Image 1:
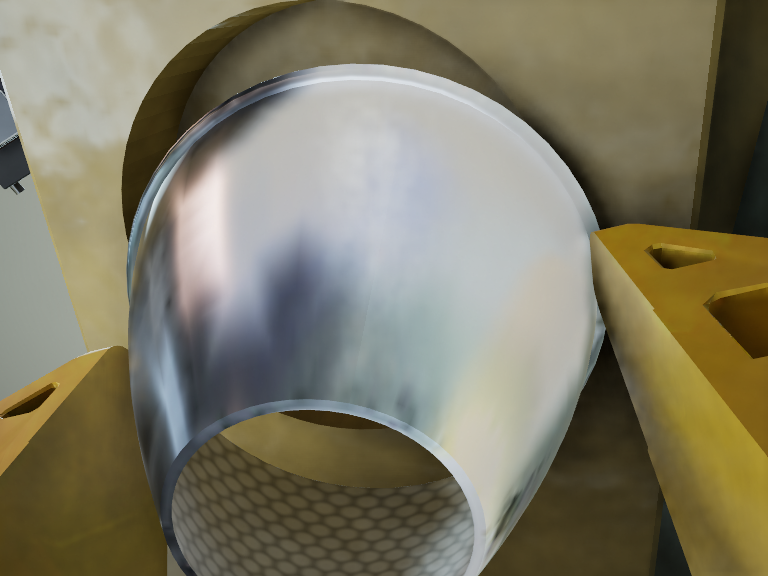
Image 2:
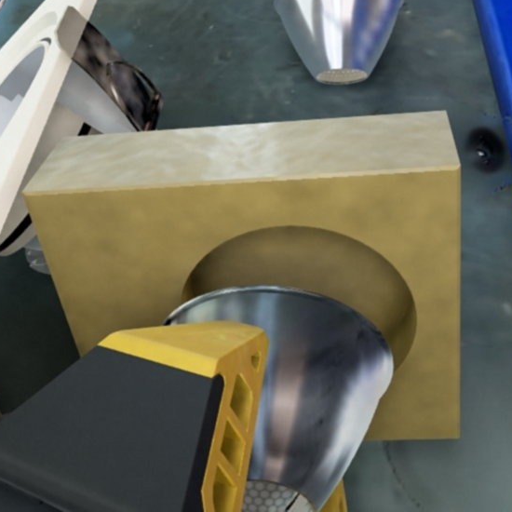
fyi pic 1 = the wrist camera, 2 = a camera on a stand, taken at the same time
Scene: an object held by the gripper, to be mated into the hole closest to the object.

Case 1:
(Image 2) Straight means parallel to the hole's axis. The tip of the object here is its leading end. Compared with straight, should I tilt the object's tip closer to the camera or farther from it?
Farther from the camera.

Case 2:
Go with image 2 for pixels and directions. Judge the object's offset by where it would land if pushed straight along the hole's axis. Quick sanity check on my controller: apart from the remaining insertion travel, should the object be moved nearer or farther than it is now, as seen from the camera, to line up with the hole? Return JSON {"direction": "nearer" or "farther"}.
{"direction": "nearer"}

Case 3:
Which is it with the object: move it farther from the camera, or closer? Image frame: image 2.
Move it closer to the camera, 9.6 mm.

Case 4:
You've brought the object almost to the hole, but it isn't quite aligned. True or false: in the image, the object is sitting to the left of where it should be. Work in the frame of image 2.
True
